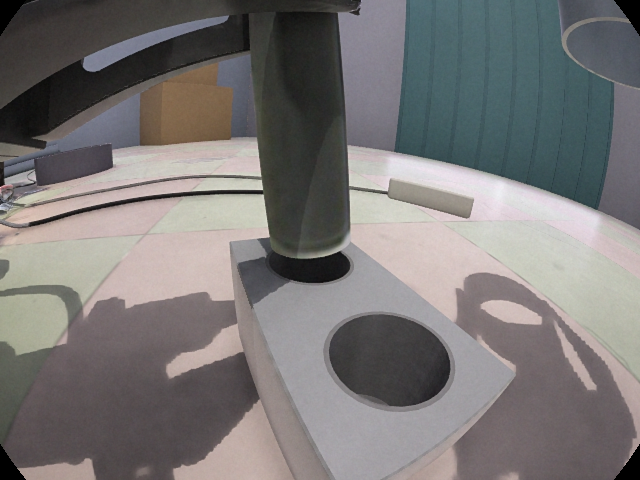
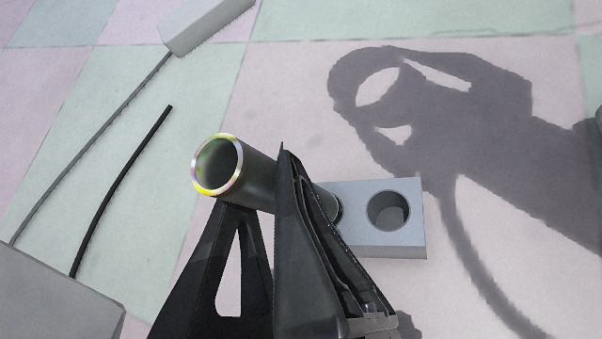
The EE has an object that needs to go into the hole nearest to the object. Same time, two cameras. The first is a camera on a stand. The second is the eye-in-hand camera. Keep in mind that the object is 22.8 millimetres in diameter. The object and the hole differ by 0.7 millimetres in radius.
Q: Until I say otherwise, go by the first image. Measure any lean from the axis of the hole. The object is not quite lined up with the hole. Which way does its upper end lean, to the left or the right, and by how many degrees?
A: To the left, 8°
